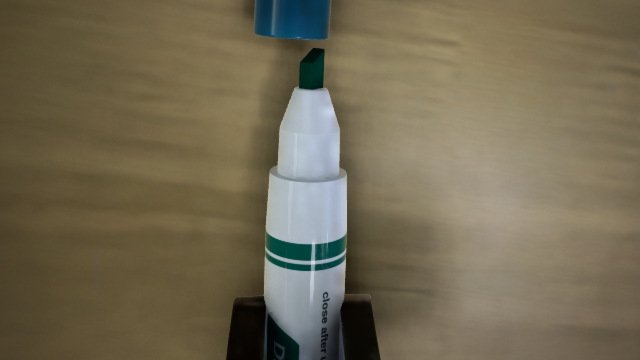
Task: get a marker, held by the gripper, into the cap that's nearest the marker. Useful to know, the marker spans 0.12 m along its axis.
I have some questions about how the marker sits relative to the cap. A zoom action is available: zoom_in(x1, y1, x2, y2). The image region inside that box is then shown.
zoom_in(230, 20, 460, 250)
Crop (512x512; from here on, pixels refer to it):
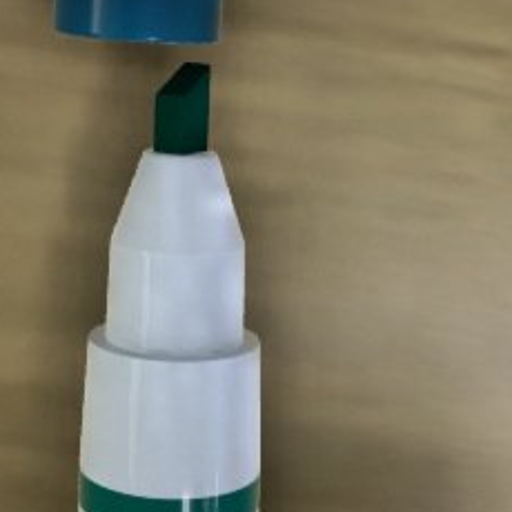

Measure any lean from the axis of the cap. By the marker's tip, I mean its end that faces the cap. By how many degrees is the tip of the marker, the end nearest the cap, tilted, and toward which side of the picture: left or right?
2° to the left

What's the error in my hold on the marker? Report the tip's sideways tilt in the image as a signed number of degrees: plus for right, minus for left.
-2°

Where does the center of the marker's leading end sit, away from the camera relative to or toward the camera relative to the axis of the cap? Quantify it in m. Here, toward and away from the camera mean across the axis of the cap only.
Unclear from this view: probably between 0.0080 m toward and 0.0060 m away. A closer look or another angle would help.

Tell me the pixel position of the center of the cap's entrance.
(136, 37)

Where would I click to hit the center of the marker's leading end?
(189, 63)

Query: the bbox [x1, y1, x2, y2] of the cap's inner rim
[62, 30, 210, 43]

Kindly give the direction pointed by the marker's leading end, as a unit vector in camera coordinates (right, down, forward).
[0.04, -0.96, -0.28]

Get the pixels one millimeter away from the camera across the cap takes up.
0.6

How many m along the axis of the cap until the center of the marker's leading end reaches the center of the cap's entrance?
0.0018 m

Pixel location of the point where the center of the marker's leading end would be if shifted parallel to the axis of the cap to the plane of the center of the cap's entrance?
(190, 42)

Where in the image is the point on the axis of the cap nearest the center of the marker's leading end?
(135, 58)
